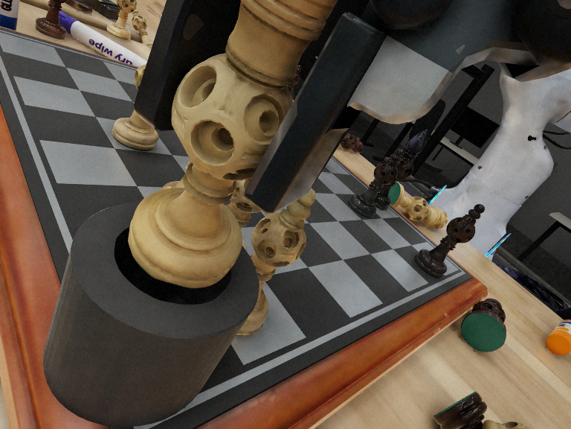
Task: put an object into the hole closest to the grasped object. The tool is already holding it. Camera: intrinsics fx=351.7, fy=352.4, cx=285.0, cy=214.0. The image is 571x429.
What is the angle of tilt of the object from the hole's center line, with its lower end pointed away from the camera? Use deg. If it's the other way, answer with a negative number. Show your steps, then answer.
If it were straight, the object would be seen about 52° from end-on
It's seen about 40° from end-on
Its top leans 52 - 40 = 12° closer to the camera, so its lower end points farther from the camera
=> 12
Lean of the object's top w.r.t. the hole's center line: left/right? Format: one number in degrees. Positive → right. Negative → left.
-1
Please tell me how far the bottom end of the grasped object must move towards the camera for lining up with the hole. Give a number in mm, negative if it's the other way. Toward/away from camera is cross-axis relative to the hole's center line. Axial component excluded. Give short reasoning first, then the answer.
Lower end at (184, 244), hole at (177, 257)
Gap along the axis ≈ 6.1 mm
Pushed straight in, it lands at (178, 258)
Its miss has a component of 0.5 px closer to the camera
Scale that way ≈ 2.2 px/mm
Offset = 0.5 / 2.2 = 0.2 mm
=> -0.2
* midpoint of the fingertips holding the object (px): (223, 159)
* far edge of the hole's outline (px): (191, 226)
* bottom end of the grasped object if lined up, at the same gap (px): (183, 243)
